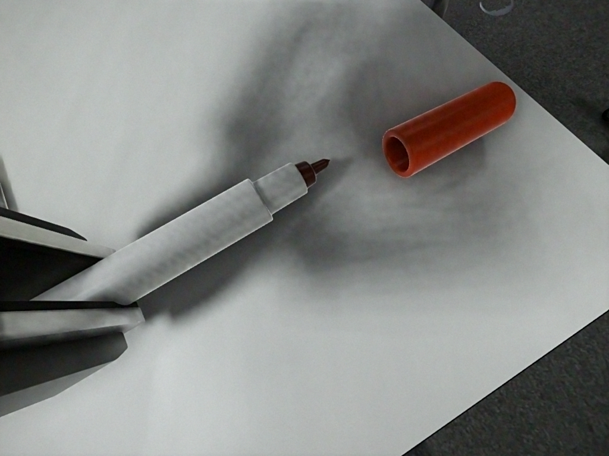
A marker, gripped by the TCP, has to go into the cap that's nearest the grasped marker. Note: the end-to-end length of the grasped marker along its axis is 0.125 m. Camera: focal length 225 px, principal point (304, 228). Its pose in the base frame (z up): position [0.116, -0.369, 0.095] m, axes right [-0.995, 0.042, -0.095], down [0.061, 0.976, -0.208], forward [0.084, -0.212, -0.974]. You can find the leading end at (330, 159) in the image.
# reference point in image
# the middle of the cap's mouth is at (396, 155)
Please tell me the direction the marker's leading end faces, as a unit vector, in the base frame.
[-0.87, -0.49, -0.08]

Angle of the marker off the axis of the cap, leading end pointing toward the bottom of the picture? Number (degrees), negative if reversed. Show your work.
Leading end at (330, 159)
50 mm back along its center line: (193, 238)
If it were straight, that would be at (194, 229)
The difference has a component of 7.8 px toward the bottom of the picture
At about 3.23 px/mm, that's 7.8 / 3.23 = 2.4 mm
Its rear end leans asin(2.4 / 50) = 3° that way, so its leading end points toward the top of the picture
Answer: -3

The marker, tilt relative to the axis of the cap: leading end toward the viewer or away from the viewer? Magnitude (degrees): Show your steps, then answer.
If it were straight, the marker would be seen about 76° from end-on
It's seen about 70° from end-on
Its rear end leans 76 - 70 = 6° toward the viewer, so its leading end points away from the viewer
Answer: 6° away

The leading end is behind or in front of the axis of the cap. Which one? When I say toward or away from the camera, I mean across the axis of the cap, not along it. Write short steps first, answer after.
Leading end at (330, 159), cap at (396, 155)
Gap along the axis ≈ 19.4 mm
Pushed straight in, it lands at (382, 133)
Its miss has a component of 3.9 px away from the viewer
Scale that way ≈ 1.55 px/mm
Offset = 3.9 / 1.55 = 2.5 mm
Answer: Behind

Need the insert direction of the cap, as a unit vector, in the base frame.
[-0.91, -0.41, 0.00]

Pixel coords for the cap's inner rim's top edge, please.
(388, 137)

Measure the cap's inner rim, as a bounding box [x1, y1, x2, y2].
[385, 137, 408, 172]

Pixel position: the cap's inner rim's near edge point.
(406, 151)
